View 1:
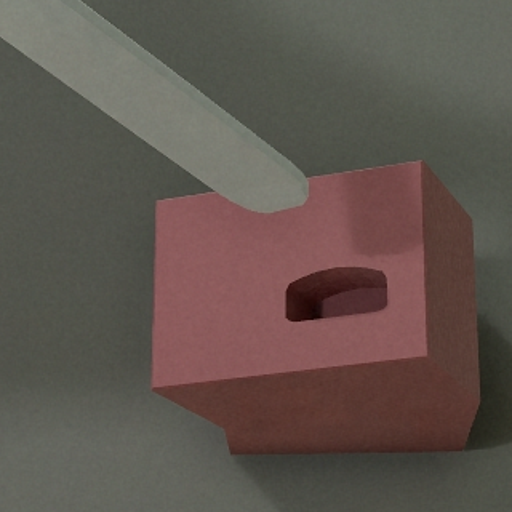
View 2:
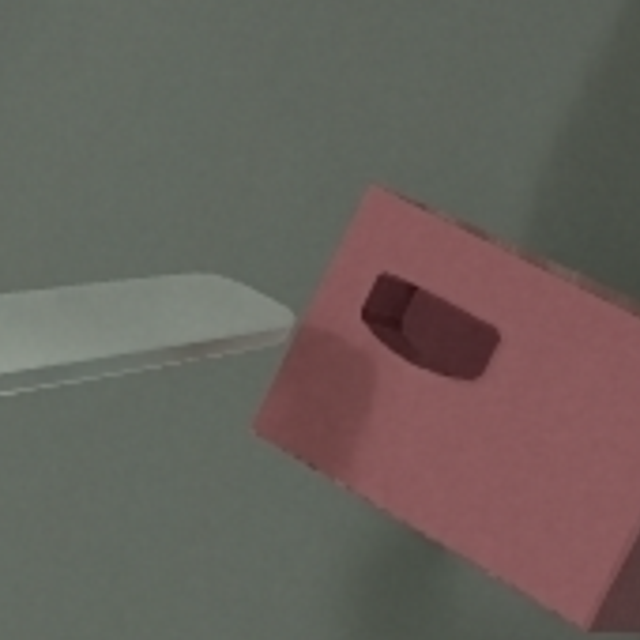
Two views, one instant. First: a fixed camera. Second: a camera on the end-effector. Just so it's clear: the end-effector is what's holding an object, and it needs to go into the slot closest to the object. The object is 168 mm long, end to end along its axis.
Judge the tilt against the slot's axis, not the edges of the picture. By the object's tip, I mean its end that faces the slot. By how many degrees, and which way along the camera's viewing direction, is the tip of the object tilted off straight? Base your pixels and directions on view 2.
10° away from the camera
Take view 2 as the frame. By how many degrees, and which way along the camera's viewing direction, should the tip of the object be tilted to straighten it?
10° toward the camera
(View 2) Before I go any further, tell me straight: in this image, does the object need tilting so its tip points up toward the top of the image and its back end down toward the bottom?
No
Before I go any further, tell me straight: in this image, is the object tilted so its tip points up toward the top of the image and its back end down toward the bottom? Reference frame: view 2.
Yes
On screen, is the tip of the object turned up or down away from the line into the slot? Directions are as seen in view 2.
up
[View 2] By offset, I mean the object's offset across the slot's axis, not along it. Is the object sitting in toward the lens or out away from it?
out
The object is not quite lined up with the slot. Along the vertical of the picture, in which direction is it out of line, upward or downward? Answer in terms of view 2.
Downward
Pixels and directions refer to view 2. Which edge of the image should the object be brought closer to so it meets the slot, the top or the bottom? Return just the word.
top
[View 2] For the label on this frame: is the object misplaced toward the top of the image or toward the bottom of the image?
Bottom
